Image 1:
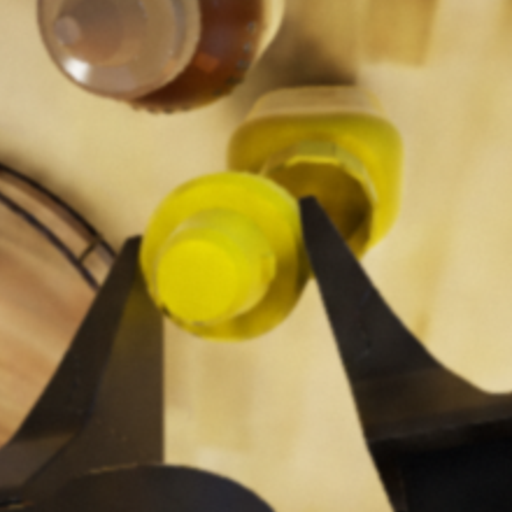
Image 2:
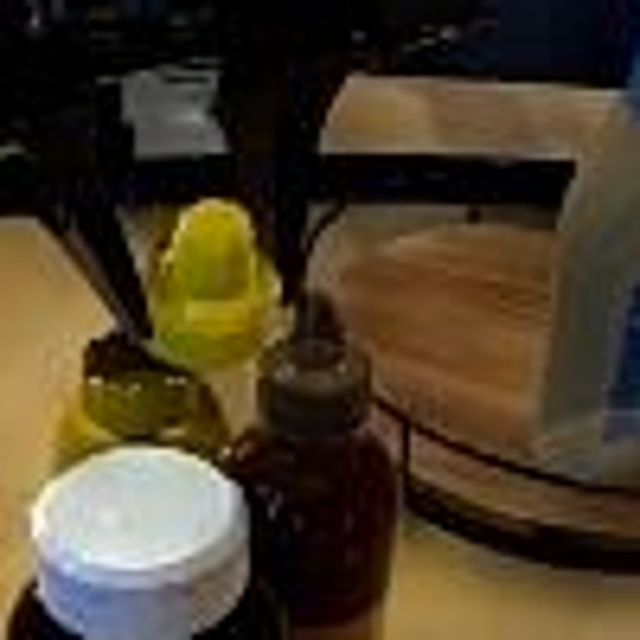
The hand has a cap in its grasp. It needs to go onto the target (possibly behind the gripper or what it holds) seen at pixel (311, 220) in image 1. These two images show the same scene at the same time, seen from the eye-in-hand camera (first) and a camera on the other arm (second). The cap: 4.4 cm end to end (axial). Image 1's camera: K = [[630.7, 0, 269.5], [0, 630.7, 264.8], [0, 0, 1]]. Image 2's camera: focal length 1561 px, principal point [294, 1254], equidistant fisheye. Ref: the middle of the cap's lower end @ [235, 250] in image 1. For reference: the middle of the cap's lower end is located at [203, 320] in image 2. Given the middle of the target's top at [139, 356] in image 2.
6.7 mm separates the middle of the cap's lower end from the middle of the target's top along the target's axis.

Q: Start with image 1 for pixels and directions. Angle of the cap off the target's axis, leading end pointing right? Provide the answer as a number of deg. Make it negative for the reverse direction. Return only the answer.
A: +5
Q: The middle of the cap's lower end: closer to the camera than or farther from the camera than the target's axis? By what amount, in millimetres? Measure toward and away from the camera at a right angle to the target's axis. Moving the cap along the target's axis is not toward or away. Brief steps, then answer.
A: Image 1: leading end at [235, 250], target at [311, 220]
Image 2: leading end at [203, 320], target at [139, 356]
Let g be the gap along the axis, d the offset away from image 1's camera, and s the offset to the right in image 1
s ≈ -18.0 mm
In image 1 it looks 9.0 mm out along the axis: 0.35 g + 0.93 d + 0.15 s = 9.0
In image 2 it looks 10.3 mm out along the axis: 0.82 g + 0.57 d + 0.05 s = 10.3
Solving: g = 6.7 mm, d = 10.1 mm
Answer: 10.1 mm farther
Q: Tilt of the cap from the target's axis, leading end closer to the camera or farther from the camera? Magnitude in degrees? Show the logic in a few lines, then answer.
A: Leading end at [235, 250]
30 mm back along its center line: [211, 269]
If it were straight, that would be at [217, 304]
The difference has a component of 30.7 px closer to the camera
At about 4.09 px/mm, that's 30.7 / 4.09 = 7.5 mm
Its tail end leans asin(7.5 / 30) = 14° that way, so its leading end points farther from the camera
Answer: 14 degrees farther
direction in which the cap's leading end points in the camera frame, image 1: [0.12, -0.16, 0.98]
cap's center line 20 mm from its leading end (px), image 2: [208, 275]
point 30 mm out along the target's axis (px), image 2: [136, 273]
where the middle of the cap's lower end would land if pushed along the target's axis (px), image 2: [203, 338]
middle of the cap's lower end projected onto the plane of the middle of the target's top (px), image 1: [238, 241]
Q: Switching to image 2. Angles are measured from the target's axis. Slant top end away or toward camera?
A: away
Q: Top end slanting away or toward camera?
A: toward
